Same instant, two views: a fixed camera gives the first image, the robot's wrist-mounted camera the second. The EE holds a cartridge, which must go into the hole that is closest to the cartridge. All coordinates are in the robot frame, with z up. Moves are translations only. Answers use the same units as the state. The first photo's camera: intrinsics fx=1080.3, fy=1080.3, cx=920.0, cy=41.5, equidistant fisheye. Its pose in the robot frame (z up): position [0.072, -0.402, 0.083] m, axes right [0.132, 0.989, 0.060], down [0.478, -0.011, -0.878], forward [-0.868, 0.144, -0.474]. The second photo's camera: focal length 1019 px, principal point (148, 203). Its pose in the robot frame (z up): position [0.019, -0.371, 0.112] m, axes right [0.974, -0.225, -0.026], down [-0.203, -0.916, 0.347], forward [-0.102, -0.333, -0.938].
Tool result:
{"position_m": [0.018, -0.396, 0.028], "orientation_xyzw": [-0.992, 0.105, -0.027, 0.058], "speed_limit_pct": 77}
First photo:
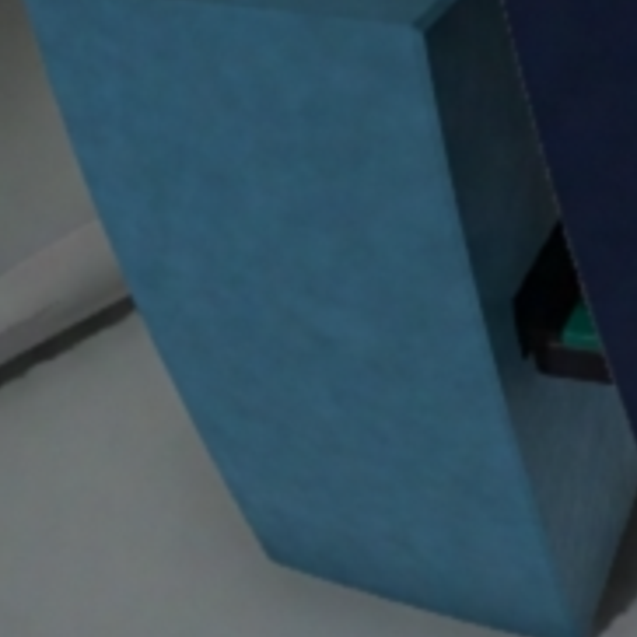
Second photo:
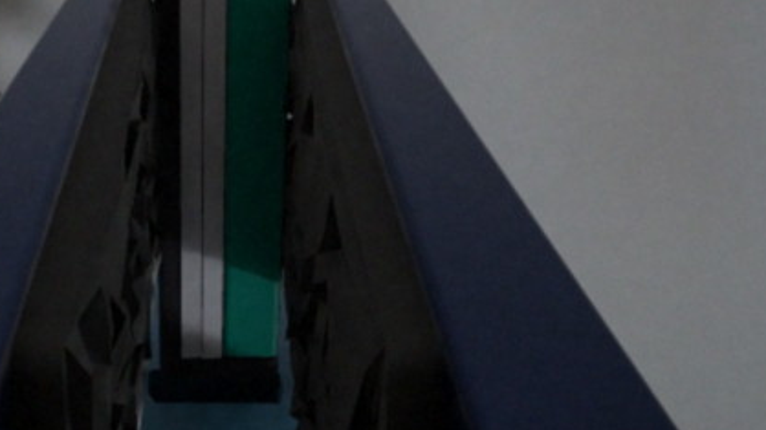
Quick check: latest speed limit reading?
77%
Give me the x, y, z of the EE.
[0.018, -0.396, 0.028]
